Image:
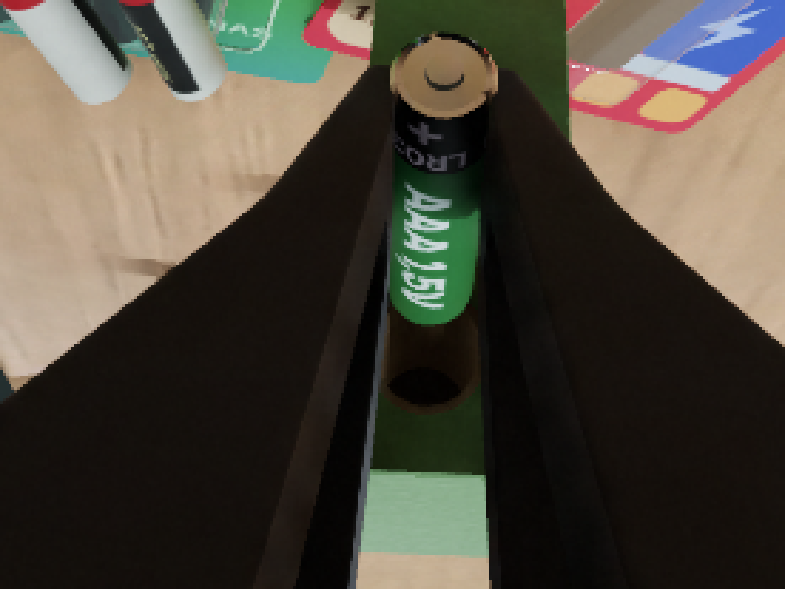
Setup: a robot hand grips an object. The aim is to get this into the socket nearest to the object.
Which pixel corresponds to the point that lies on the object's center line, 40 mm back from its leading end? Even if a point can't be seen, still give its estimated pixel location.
x=442, y=94
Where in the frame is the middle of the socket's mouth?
x=427, y=347
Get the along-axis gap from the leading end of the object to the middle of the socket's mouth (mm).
2.5 mm
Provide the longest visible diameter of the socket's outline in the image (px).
112 px
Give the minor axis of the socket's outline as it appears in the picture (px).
104 px
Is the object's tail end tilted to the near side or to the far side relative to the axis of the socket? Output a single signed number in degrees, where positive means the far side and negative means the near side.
4
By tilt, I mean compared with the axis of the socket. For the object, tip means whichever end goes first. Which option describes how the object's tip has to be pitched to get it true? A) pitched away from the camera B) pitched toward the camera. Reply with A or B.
A
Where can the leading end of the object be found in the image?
x=430, y=283
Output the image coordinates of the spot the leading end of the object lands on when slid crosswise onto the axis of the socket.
x=428, y=340
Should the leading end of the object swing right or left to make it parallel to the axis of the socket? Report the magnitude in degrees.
left, 1°
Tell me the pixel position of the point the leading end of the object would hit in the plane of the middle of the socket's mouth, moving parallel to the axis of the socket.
x=429, y=291
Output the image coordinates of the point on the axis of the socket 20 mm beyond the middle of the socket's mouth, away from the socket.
x=433, y=281
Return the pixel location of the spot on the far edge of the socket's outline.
x=432, y=293
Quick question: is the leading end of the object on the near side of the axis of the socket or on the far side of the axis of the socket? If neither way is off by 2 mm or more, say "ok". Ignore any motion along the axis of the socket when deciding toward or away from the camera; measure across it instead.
far side
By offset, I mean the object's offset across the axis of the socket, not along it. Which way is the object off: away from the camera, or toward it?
away
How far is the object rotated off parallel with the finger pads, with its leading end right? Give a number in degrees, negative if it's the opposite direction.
0
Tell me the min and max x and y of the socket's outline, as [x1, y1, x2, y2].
[375, 293, 480, 405]
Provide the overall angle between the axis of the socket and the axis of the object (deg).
4°
